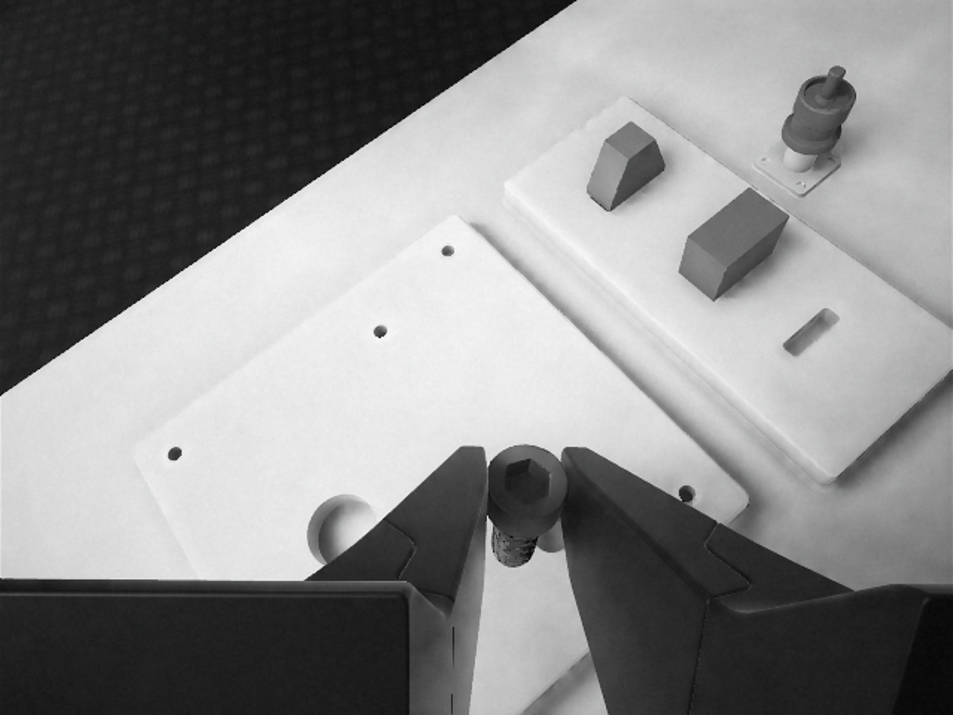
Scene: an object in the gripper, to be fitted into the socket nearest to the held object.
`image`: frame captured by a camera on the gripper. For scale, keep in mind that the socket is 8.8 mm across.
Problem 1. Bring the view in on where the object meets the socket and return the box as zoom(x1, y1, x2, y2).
zoom(420, 450, 600, 630)
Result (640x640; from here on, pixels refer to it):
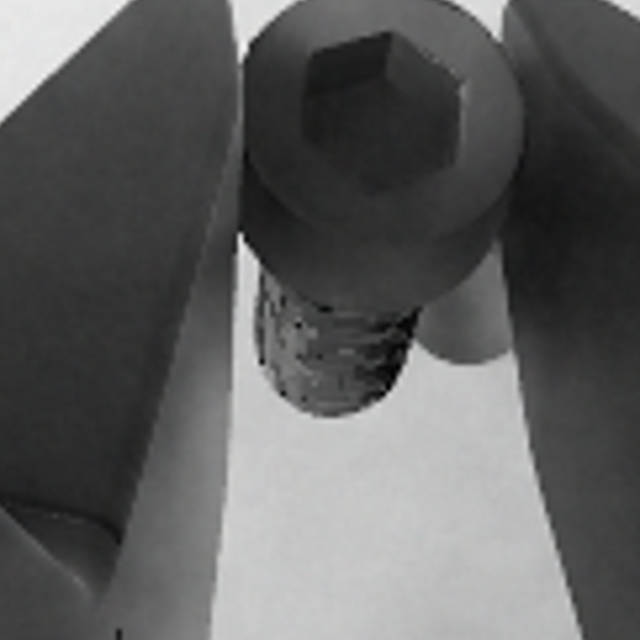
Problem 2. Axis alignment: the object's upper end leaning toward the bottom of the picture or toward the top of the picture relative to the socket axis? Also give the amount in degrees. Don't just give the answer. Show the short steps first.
Lower end at [329, 340]
20 mm back along its center line: [364, 182]
If it were straight, that would be at [292, 268]
The difference has a component of 86.4 px toward the top of the picture
At about 21.94 px/mm, that's 86.4 / 21.94 = 3.9 mm
Its upper end leans asin(3.9 / 20) = 11° that way, so its lower end points toward the bottom of the picture
Answer: Up, 11°
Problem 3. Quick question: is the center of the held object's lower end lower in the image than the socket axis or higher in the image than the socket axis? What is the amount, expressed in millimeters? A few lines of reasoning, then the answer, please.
Lower end at [329, 340], socket at [468, 291]
Gap along the axis ≈ 24.8 mm
Pushed straight in, it lands at [362, 404]
Its miss has a component of 110.2 px toward the bottom of the picture
Scale that way ≈ 16.28 px/mm
Offset = 110.2 / 16.28 = 6.8 mm
Answer: Lower, 6.8 mm
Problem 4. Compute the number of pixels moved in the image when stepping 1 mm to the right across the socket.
15.8
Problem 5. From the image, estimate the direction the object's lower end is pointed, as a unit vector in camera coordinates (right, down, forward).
[-0.04, 0.60, 0.80]
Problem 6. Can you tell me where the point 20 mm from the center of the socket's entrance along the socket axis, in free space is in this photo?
[458, 226]
